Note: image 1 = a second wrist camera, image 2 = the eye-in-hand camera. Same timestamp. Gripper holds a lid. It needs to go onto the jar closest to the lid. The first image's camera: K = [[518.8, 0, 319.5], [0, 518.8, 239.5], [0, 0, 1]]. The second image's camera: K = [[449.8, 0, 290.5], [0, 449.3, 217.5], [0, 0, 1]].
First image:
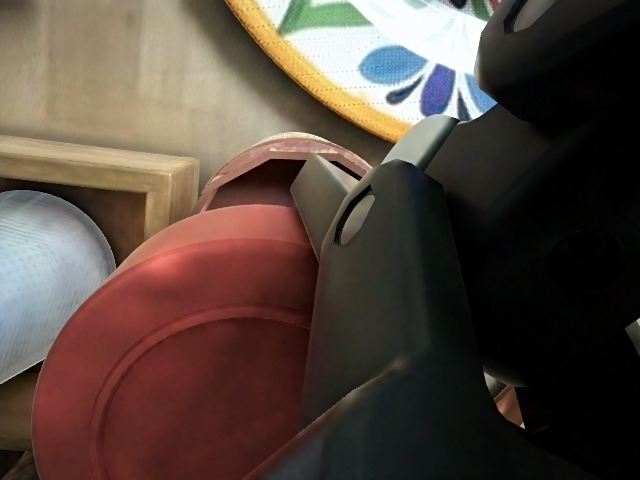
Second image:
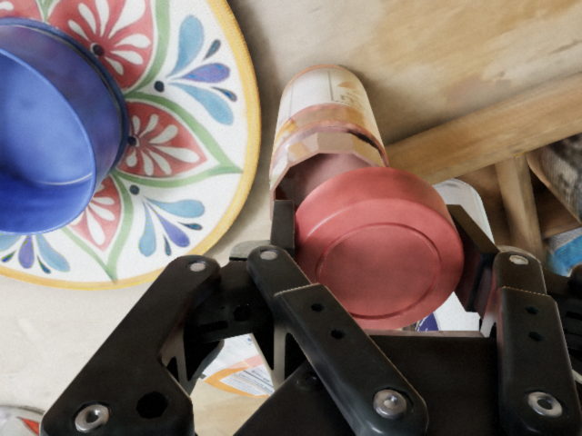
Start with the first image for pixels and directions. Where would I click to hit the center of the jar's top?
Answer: (300, 277)
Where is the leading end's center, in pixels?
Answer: (262, 375)
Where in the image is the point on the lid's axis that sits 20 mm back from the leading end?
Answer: (252, 455)
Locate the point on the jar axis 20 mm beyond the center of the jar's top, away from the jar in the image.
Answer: (302, 316)
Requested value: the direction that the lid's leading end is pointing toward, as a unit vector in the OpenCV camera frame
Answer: [-0.04, -0.25, 0.97]
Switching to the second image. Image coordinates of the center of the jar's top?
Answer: (331, 207)
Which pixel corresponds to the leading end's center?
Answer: (368, 238)
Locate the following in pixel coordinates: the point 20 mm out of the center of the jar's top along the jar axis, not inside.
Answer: (335, 236)
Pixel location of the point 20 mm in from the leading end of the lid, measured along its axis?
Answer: (378, 275)
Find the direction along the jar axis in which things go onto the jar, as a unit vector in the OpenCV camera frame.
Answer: [0.02, -0.54, 0.84]
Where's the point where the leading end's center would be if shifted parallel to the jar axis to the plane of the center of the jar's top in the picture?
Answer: (362, 208)
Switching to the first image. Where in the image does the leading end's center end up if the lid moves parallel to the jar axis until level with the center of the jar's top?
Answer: (267, 326)
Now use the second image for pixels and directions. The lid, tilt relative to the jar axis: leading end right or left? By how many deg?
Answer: left, 1°
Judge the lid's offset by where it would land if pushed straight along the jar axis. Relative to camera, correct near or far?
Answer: Near
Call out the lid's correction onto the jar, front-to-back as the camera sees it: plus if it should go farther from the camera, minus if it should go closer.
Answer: -3 mm
